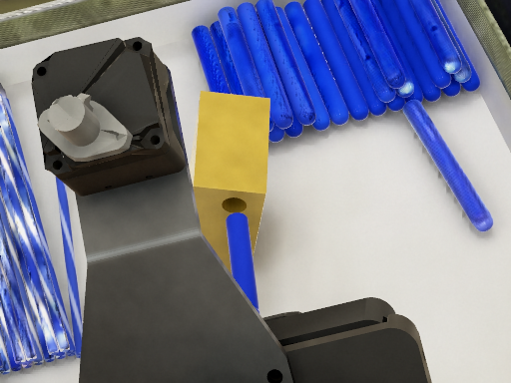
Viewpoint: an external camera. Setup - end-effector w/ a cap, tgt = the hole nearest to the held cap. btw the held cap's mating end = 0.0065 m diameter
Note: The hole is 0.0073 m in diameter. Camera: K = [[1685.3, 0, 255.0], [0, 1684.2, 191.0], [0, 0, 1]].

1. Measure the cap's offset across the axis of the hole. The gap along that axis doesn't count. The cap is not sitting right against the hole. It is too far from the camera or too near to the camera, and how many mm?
Too near to the camera, by 1.3 mm.

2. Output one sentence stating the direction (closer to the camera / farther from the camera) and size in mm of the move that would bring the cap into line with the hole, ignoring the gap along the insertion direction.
Move it 1.3 mm farther from the camera.

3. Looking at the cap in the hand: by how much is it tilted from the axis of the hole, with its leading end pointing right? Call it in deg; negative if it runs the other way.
-8

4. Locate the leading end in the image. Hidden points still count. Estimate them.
(236, 219)

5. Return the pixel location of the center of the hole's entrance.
(234, 205)

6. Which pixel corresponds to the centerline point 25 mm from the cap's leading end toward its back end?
(244, 287)

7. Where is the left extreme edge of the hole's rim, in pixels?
(221, 204)

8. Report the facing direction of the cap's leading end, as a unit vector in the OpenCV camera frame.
[-0.10, -0.76, 0.64]

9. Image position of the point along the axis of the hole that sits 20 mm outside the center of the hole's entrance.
(231, 259)

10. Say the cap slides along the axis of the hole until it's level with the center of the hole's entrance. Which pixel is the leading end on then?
(237, 202)

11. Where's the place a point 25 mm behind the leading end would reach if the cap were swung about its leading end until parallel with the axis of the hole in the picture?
(232, 289)
